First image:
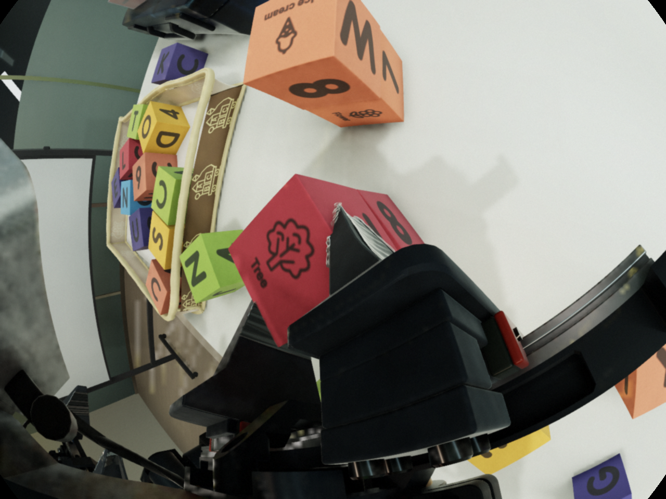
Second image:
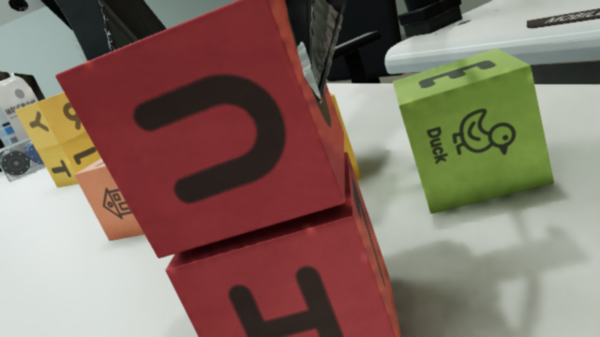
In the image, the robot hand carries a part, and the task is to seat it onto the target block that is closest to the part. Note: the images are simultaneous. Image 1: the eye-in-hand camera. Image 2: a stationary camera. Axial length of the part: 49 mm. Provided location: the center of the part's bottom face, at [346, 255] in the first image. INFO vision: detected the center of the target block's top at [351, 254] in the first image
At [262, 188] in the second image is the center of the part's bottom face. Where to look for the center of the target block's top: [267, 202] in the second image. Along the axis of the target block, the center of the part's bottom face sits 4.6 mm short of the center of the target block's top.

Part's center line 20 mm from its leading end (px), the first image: [326, 259]
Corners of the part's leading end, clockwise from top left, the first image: [294, 243], [356, 188], [410, 270], [337, 316]
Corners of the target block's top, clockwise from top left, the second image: [209, 194], [347, 150], [354, 215], [163, 270]
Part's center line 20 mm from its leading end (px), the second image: [234, 125]
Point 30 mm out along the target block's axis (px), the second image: [228, 105]
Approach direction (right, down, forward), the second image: [0.33, 0.89, 0.30]
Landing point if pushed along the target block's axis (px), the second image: [268, 202]
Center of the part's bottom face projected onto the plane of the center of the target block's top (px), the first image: [350, 254]
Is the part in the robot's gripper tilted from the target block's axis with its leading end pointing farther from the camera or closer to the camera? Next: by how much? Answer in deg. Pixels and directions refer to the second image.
3° farther
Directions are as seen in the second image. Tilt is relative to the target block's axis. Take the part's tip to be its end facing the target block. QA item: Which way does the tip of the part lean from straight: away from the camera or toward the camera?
The tip leans 3° away from the camera.
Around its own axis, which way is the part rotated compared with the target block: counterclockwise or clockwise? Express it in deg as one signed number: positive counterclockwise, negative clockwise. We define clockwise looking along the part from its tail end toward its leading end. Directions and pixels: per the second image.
-2
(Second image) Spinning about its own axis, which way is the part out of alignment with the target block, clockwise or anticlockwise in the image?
It's out clockwise.
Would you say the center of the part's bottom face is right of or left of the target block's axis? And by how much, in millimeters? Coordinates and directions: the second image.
0.1 mm right
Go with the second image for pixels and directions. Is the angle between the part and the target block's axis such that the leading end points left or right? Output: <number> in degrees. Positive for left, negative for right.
-2
